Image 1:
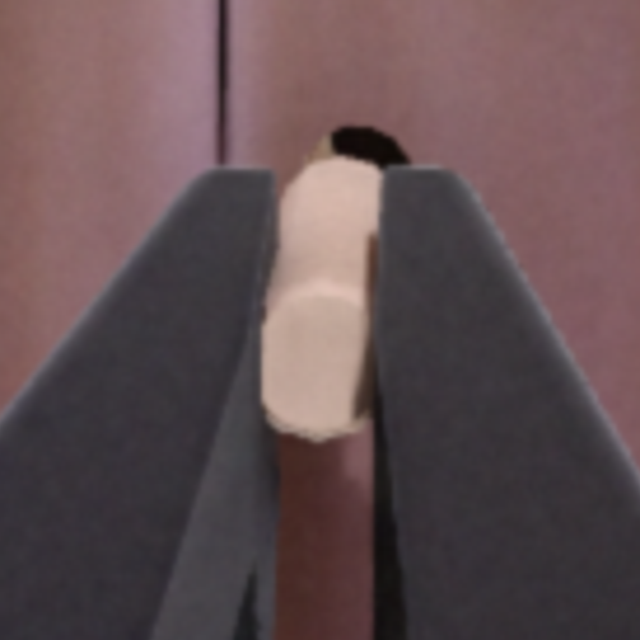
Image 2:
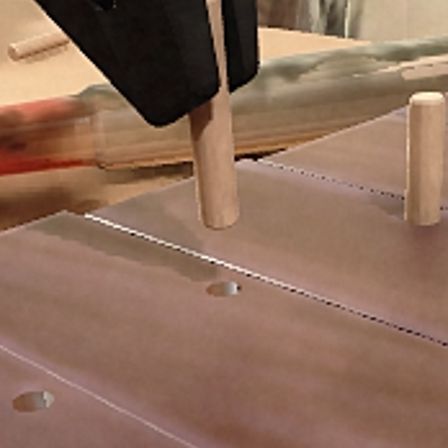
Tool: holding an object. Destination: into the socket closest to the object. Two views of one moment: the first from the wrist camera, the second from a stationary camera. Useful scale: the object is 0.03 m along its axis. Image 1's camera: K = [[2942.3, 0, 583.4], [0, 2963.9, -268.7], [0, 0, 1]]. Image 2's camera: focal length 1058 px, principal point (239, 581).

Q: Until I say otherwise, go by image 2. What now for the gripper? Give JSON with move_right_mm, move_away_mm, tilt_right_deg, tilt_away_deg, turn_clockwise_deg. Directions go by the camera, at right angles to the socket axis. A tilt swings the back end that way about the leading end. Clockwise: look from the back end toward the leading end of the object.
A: {"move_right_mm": -0.2, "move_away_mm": 0.8, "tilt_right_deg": 1, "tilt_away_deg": 6, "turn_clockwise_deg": 0}

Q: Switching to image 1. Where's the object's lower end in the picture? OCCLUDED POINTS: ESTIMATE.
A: (341, 218)

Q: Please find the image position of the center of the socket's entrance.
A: (357, 182)

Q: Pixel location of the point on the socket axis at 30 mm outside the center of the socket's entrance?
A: (279, 358)

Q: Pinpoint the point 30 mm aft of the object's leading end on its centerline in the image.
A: (319, 362)

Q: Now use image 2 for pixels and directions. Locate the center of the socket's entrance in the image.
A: (223, 289)

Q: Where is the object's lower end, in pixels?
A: (219, 221)

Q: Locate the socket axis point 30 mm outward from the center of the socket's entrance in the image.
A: (206, 74)

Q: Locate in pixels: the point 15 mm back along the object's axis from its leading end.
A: (209, 115)

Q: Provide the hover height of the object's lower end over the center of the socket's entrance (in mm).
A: 10 mm

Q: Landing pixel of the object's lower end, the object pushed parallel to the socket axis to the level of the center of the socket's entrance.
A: (225, 291)

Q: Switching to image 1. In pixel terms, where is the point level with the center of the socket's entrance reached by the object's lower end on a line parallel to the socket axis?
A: (364, 166)
